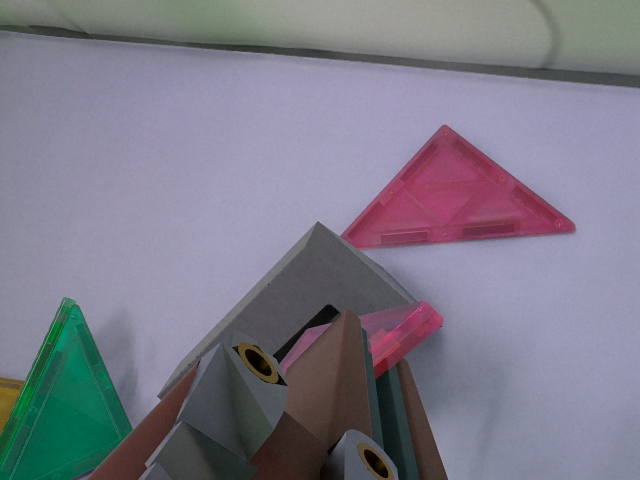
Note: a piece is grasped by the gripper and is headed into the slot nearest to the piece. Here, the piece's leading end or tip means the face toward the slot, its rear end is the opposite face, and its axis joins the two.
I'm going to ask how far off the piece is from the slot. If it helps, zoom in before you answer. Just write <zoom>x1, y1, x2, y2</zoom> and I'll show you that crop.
<zoom>130, 160, 440, 470</zoom>
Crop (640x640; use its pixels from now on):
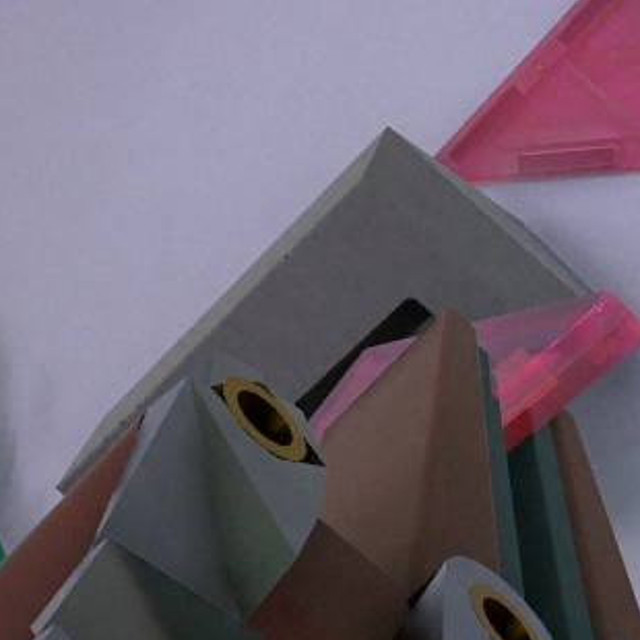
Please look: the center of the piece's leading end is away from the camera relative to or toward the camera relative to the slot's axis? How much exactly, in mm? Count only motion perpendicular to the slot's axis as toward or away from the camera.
Toward, 17.3 mm
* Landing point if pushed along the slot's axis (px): (398, 308)
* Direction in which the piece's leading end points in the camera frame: [0.17, -0.35, 0.92]
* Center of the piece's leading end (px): (380, 361)
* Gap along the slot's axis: 16.8 mm
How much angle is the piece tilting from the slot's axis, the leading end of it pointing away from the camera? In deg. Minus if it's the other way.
1
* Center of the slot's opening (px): (350, 389)
